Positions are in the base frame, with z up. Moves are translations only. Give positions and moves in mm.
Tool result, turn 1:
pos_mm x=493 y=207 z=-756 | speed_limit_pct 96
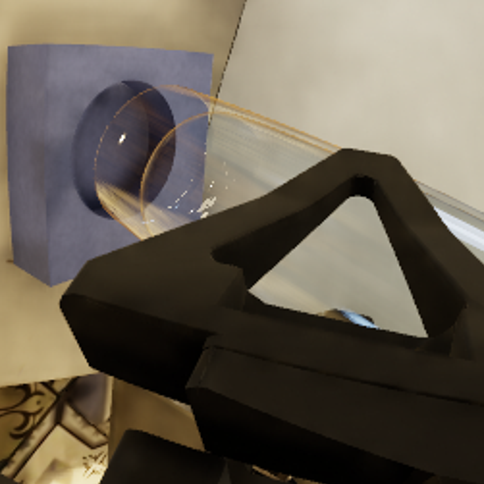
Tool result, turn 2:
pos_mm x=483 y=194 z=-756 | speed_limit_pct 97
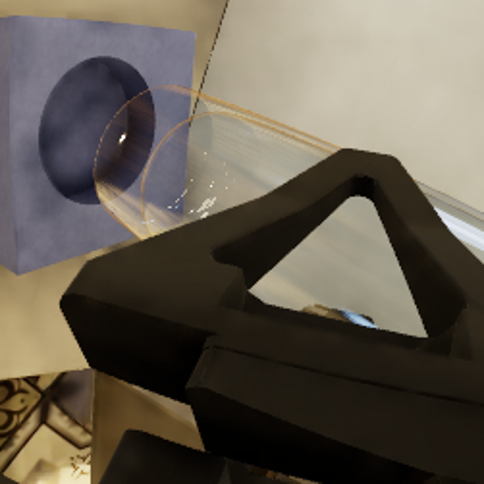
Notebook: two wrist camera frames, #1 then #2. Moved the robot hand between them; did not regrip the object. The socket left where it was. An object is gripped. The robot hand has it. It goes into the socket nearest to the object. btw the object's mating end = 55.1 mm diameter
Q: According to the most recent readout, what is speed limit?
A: 97%
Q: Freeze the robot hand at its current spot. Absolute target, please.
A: x=483 y=194 z=-756
